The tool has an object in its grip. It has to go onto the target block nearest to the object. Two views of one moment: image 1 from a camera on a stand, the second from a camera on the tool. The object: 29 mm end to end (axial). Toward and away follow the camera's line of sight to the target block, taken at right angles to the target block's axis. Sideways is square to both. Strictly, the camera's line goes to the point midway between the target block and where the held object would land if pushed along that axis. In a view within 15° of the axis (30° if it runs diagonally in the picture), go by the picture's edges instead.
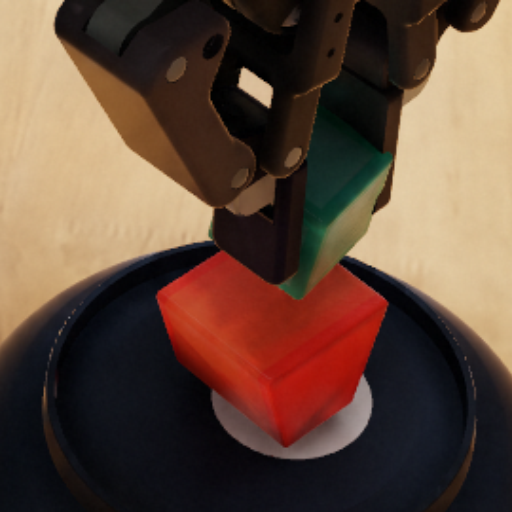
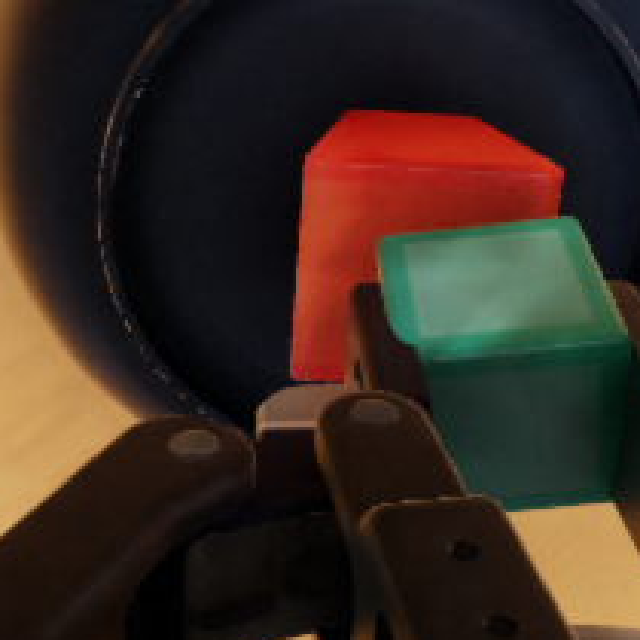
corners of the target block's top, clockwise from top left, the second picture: [305, 155], [566, 168], [532, 391], [289, 383]
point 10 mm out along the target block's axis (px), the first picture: [276, 265]
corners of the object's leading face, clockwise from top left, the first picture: [204, 237], [276, 167], [369, 232], [298, 304]
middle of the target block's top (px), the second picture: [424, 278]

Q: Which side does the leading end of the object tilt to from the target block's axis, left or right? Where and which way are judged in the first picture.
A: left

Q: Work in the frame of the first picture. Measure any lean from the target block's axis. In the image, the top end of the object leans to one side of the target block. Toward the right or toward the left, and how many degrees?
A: Toward the right, 7°
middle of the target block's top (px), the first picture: [273, 295]

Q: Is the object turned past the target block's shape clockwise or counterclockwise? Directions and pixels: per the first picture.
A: counterclockwise
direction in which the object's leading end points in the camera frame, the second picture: [-0.05, -0.52, 0.85]
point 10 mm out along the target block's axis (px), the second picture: [434, 305]
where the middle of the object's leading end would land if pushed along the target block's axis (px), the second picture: [461, 265]
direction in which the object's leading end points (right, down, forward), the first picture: [-0.18, 0.58, 0.79]
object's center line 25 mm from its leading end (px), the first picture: [308, 168]

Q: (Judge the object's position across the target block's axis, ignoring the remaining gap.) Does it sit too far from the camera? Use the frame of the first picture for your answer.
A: Yes.

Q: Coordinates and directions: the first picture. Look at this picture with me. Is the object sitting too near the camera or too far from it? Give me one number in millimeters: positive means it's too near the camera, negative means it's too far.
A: -5.9 mm
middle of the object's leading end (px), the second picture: [478, 303]
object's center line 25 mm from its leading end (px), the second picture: [508, 413]
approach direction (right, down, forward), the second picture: [-0.07, -0.36, 0.93]
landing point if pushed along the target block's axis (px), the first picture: [282, 278]

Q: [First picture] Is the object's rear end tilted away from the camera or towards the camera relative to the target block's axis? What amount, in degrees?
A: towards, 7°

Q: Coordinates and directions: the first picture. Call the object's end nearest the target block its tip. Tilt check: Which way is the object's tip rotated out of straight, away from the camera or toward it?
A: The tip is rotated 7° away from the camera.
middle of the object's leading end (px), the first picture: [287, 234]
